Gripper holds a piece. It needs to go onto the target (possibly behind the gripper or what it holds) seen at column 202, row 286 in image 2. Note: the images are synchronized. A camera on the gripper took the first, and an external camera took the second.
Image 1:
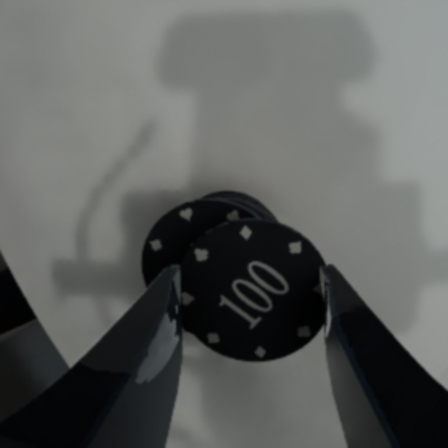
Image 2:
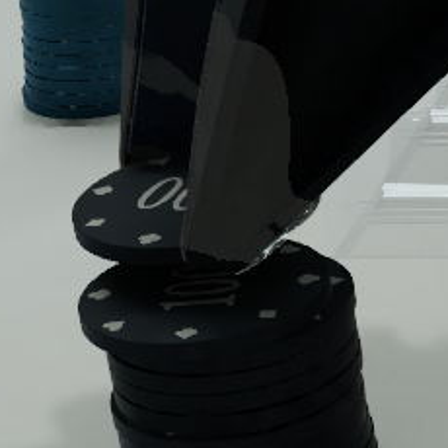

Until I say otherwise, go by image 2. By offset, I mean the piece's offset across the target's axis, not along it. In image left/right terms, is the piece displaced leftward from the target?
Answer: No

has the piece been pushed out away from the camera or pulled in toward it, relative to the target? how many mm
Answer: pushed out away from the camera, 12.0 mm

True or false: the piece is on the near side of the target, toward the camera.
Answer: False

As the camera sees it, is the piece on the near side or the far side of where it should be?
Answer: the far side
